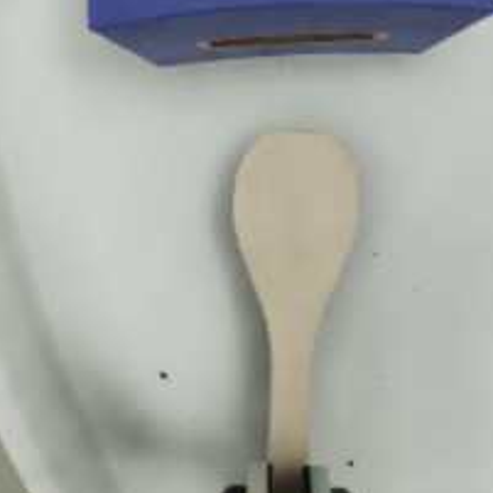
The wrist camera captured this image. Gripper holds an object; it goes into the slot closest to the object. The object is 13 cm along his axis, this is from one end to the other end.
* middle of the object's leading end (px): [298, 129]
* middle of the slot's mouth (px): [293, 39]
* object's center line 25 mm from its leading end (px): [295, 233]
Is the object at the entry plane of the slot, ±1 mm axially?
no
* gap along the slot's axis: 0.0197 m
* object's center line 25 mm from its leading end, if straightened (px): [304, 231]
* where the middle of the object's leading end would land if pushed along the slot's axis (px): [294, 49]
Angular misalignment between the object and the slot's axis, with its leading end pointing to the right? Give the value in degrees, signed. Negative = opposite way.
5
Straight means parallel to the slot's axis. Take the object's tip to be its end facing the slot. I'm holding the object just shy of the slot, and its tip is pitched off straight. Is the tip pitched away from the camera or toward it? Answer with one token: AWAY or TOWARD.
AWAY
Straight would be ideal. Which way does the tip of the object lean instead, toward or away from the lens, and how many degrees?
Away from the lens, 8°
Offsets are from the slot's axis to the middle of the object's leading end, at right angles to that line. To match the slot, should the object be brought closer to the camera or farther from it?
Closer
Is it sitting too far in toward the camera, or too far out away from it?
Too far out away from it
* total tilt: 9°
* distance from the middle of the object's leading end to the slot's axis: 0.0117 m
